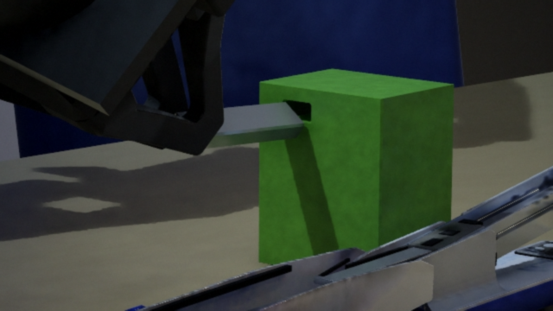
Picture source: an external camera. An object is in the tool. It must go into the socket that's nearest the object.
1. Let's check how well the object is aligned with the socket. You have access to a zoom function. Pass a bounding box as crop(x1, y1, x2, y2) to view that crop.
crop(190, 50, 340, 200)
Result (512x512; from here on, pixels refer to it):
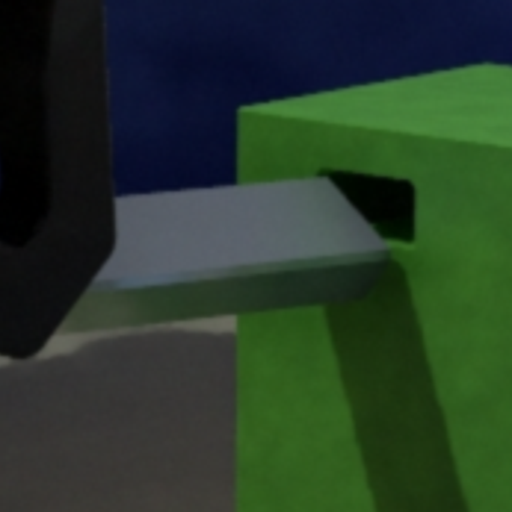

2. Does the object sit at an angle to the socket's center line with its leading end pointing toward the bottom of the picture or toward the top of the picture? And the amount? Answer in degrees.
3 degrees down

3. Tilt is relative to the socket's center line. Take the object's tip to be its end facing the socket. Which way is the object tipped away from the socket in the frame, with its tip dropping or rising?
dropping

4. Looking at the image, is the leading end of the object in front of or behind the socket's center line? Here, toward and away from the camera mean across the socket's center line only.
behind

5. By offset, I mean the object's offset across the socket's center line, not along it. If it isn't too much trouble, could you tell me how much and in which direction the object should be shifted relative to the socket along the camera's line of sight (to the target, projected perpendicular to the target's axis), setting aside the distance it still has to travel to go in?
2 mm toward the camera

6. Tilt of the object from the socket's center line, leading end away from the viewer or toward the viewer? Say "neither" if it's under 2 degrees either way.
neither

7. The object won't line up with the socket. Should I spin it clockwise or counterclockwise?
Spin it 36° counterclockwise.
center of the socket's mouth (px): (365,208)
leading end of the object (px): (343,235)
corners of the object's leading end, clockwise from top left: (322,172), (395,253), (364,299), (292,218)
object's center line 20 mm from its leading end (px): (207,250)
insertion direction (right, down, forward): [0.64, -0.14, 0.76]
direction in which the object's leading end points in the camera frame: [0.64, -0.08, 0.76]
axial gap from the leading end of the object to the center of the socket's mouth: 1 mm
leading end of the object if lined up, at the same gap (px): (357,210)
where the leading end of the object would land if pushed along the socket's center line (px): (351,234)
